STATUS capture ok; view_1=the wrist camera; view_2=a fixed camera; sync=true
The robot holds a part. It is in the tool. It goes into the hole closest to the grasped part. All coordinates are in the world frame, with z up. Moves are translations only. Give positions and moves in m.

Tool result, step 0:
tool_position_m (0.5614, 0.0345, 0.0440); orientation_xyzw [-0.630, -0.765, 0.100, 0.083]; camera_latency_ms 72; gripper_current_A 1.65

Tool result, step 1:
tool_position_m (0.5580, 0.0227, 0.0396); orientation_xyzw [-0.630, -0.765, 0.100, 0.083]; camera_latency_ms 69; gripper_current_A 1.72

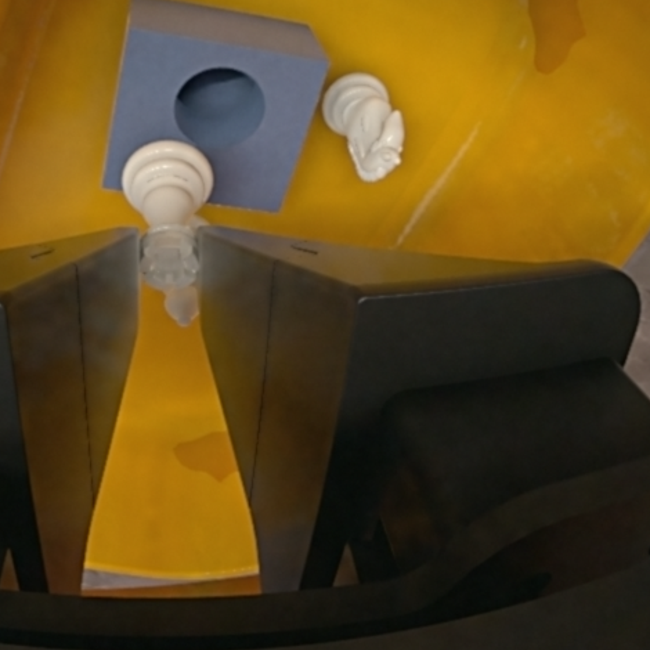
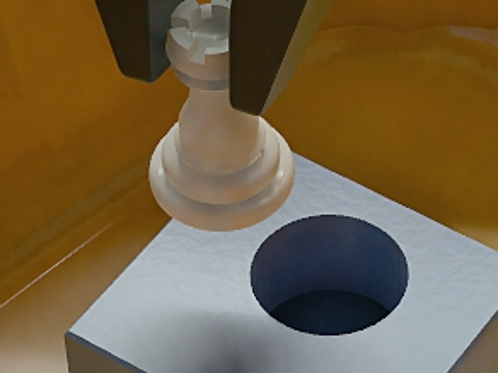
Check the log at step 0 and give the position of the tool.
(0.5614, 0.0345, 0.0440)
